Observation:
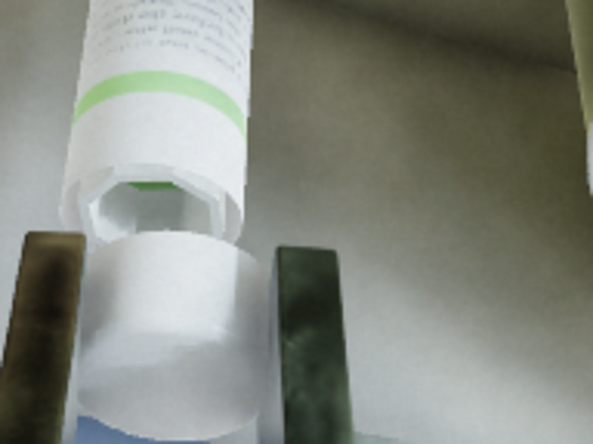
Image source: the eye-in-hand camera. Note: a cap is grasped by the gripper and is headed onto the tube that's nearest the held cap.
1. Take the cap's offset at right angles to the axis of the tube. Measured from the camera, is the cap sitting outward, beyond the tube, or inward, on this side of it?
Inward
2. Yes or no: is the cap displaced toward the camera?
Yes
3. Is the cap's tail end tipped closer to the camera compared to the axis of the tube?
yes
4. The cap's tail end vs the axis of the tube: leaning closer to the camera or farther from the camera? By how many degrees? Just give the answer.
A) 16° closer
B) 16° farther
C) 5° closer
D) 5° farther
C
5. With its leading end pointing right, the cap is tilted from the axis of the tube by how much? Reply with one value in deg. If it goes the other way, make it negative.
1
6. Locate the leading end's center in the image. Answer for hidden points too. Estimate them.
(175, 295)
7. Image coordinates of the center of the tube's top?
(150, 219)
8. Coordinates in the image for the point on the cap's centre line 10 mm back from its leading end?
(170, 361)
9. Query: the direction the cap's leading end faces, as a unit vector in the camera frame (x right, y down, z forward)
[0.08, -0.74, 0.67]
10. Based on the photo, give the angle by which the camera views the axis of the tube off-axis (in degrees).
52
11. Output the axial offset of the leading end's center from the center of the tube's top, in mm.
15.0
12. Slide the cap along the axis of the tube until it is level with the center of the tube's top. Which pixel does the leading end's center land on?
(181, 199)
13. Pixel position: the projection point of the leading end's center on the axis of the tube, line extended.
(143, 314)
